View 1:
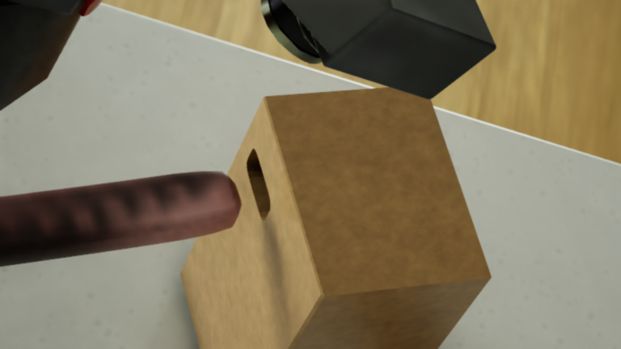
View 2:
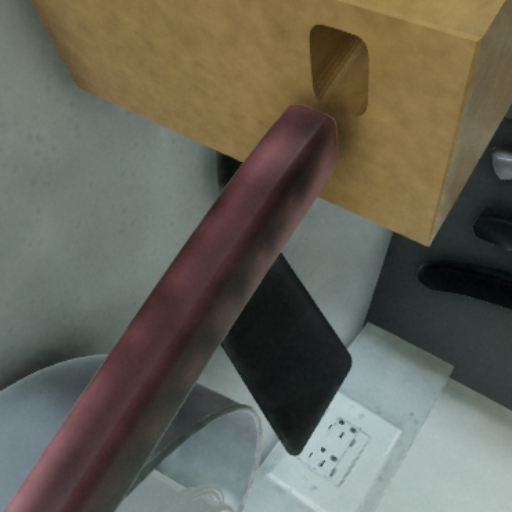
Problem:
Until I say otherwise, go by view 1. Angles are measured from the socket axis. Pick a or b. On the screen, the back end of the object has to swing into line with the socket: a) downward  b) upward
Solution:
b

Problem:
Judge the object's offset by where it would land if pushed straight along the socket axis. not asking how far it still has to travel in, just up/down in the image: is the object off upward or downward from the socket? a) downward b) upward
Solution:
a

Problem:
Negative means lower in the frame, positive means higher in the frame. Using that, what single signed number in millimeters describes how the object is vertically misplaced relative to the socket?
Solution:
-2.9 mm

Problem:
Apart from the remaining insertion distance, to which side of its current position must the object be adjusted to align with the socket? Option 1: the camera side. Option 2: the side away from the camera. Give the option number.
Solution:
2
